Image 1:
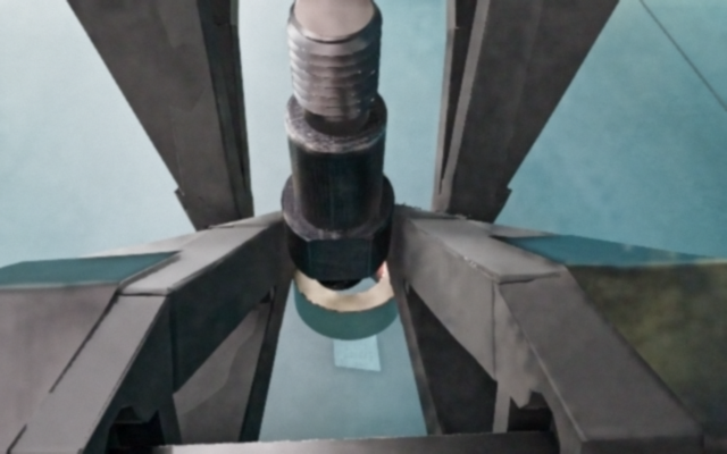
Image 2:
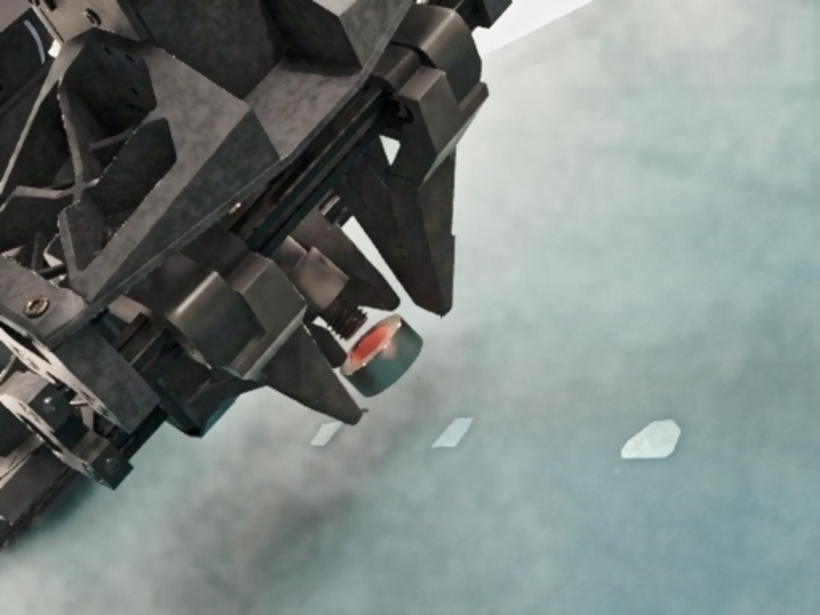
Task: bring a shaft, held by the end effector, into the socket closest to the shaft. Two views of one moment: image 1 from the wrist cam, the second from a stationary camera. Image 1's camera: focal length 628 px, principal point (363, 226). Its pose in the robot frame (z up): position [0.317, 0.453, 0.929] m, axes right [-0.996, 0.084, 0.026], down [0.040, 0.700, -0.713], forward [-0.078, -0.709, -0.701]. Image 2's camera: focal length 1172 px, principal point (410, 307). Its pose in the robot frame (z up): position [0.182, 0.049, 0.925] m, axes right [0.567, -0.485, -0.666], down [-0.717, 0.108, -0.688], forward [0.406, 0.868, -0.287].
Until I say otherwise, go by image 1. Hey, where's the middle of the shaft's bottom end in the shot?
(338, 268)

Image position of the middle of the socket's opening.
(348, 267)

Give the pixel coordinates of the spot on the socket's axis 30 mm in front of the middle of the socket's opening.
(350, 160)

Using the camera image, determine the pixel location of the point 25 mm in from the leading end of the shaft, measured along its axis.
(337, 201)

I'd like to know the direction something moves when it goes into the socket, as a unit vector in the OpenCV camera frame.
[-0.03, 0.71, 0.70]

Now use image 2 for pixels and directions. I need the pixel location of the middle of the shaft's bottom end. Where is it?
(358, 329)

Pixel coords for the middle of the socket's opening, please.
(369, 344)

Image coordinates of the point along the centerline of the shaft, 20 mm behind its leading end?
(308, 285)

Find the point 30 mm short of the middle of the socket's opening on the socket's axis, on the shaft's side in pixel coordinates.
(300, 274)

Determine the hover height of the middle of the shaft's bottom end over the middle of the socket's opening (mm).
4.3

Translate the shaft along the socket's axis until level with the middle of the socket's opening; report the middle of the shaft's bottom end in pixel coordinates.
(368, 339)

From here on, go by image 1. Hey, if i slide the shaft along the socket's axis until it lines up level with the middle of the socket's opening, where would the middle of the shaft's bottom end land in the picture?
(338, 281)

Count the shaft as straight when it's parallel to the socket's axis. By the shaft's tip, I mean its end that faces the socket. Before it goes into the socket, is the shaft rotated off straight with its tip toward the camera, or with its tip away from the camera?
It's rotated with its tip away from the camera.

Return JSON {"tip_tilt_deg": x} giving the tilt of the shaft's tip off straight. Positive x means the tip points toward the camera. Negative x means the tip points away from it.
{"tip_tilt_deg": -14}

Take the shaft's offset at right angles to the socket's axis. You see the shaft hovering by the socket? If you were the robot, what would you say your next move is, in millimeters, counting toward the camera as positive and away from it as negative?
-4.2 mm

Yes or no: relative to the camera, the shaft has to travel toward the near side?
No
